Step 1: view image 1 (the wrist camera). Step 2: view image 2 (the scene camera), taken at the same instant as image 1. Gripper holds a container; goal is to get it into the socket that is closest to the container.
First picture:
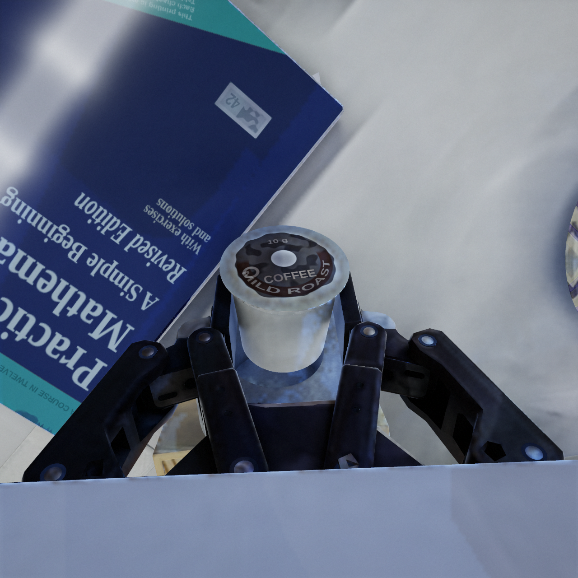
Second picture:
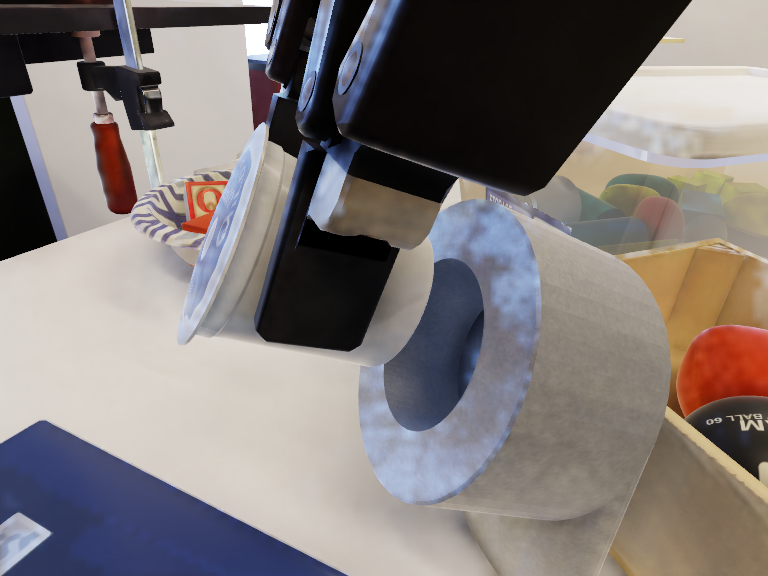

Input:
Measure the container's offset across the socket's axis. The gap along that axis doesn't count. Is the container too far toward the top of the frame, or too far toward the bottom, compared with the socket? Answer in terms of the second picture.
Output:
Too far toward the top
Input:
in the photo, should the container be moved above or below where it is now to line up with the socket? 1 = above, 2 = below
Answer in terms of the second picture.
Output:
2
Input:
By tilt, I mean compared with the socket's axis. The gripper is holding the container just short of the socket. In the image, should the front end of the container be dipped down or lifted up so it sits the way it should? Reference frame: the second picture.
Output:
up
